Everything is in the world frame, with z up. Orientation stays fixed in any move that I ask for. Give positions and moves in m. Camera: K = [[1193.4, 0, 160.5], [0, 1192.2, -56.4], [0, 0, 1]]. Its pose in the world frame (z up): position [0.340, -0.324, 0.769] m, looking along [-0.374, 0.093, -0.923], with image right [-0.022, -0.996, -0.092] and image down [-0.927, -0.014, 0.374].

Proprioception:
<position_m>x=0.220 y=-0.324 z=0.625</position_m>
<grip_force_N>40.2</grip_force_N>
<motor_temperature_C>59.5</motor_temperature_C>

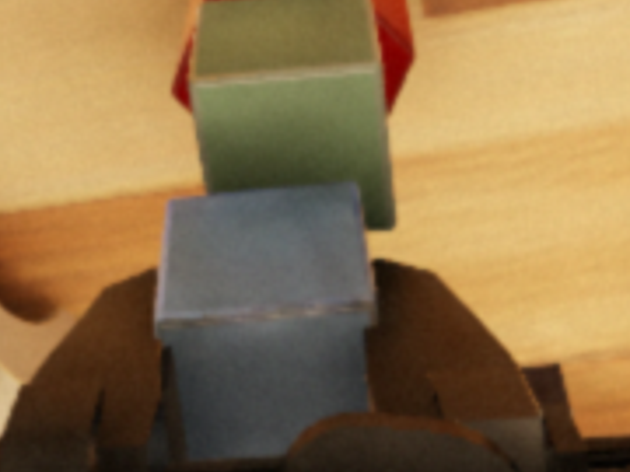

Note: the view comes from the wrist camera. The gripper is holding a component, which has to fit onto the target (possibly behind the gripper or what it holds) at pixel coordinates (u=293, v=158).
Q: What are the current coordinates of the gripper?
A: x=0.220 y=-0.324 z=0.625
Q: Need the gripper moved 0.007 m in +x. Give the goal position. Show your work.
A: Now at x=0.220 y=-0.324 z=0.625
Move by x=0.007 y=0.000 z=0.000
x: 0.220 + 0.007 = 0.227
y: -0.324 + 0.000 = -0.324
z: 0.625 + 0.000 = 0.625
Answer: x=0.227 y=-0.324 z=0.625
